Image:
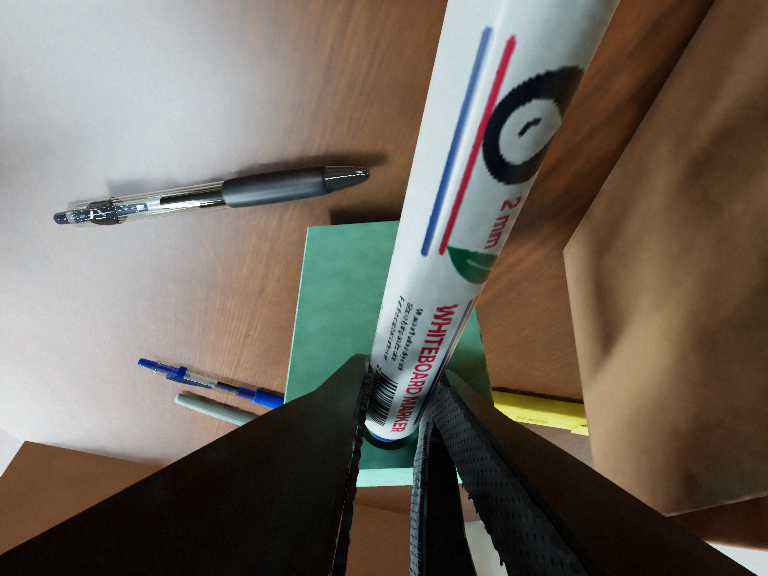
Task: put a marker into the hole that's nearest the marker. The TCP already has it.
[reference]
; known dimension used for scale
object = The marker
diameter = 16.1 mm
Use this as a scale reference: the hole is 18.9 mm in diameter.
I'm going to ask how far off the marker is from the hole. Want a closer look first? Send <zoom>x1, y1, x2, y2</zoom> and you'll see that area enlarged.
<zoom>180, 240, 430, 490</zoom>
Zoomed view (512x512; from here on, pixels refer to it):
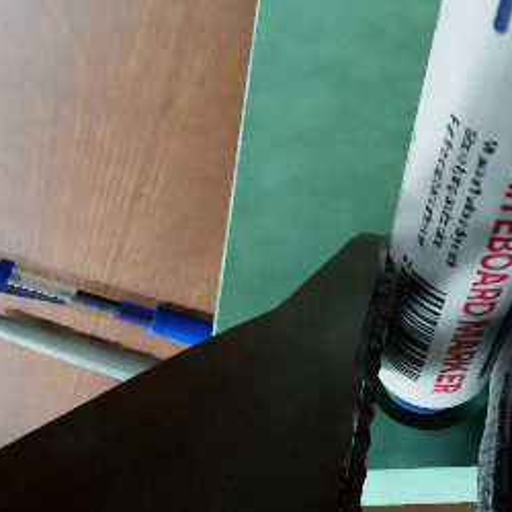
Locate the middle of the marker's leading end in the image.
(422, 372)
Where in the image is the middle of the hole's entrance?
(431, 359)
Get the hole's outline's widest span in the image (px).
138
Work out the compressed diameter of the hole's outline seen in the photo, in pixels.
134
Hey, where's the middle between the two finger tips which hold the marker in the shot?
(443, 286)
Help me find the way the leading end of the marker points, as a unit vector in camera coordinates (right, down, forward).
[-0.14, 0.65, 0.74]
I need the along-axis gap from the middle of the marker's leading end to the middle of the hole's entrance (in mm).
1.5
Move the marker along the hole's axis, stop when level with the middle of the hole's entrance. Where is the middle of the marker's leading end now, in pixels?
(423, 376)
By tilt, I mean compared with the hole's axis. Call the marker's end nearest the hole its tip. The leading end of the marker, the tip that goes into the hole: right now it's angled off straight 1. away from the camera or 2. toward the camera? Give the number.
2
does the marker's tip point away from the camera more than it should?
no
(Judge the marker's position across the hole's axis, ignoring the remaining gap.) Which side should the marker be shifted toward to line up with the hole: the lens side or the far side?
the far side
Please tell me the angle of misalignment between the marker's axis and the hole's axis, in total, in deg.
13.1
